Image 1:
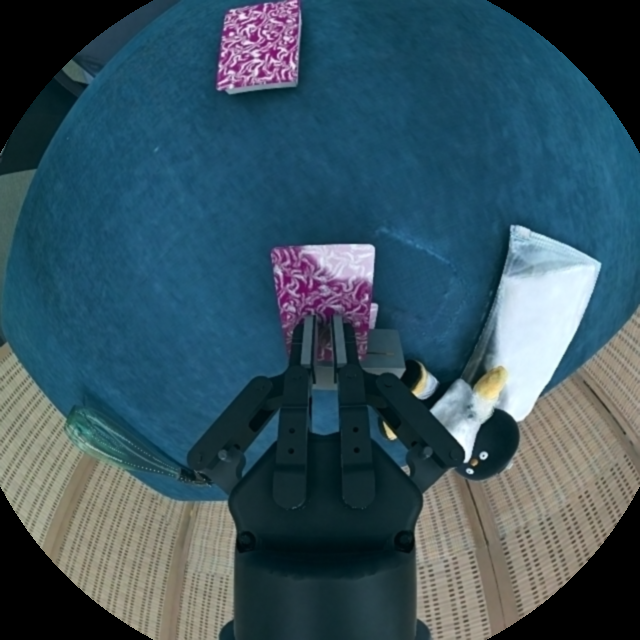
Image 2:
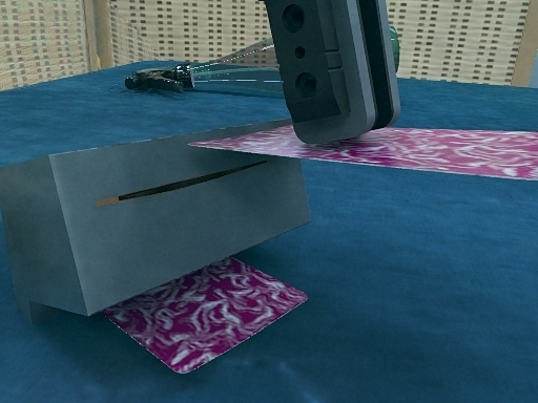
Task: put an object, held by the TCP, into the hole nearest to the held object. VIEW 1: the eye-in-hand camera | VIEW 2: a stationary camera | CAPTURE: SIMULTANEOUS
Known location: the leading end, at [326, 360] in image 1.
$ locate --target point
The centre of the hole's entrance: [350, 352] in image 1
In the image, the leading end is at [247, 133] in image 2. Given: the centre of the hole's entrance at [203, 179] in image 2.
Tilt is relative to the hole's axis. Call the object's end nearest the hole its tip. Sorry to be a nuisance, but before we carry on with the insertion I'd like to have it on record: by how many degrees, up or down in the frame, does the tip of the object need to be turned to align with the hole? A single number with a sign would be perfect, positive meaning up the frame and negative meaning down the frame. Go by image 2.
-11°
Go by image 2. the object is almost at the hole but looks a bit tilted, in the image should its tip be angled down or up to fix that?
its tip should be angled down.
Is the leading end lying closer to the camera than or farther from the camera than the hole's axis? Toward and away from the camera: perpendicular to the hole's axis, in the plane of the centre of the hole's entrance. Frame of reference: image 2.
farther
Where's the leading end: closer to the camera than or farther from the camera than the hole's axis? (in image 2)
farther
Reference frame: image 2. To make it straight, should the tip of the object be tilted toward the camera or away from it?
The tip should be tilted 5° away from the camera.
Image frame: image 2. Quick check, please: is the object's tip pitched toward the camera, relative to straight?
Yes
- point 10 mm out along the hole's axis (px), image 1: [352, 344]
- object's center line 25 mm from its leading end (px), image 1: [325, 335]
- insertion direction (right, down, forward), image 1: [-0.04, 0.67, 0.74]
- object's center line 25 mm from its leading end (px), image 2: [314, 137]
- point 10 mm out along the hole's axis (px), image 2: [225, 176]
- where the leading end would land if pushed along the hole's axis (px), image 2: [240, 135]
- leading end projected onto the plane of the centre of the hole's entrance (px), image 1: [326, 363]
